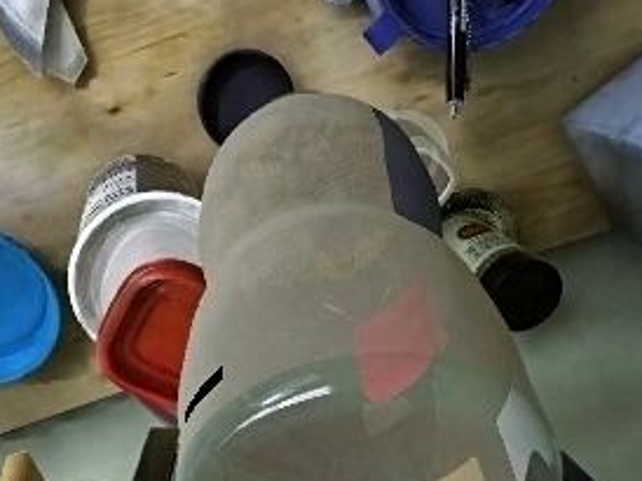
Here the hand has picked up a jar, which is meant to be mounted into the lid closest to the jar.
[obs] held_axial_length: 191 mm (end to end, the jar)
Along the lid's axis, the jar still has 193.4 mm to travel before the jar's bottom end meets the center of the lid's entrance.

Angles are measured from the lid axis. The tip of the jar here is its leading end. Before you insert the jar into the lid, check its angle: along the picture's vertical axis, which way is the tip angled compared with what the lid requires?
Up
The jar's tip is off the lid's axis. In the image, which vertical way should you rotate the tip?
Down
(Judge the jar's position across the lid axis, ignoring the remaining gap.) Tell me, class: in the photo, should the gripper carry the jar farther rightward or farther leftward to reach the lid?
It should carry it farther rightward.
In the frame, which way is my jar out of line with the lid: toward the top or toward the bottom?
top
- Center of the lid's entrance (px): [247, 104]
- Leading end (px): [304, 162]
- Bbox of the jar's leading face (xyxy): [236, 91, 373, 224]
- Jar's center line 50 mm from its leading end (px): [313, 218]
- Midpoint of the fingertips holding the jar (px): [345, 457]
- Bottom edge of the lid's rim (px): [247, 152]
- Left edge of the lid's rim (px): [201, 105]
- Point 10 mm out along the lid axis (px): [249, 106]
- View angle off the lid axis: 11°
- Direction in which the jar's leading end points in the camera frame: [0.01, -0.67, 0.74]
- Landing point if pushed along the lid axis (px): [240, 98]
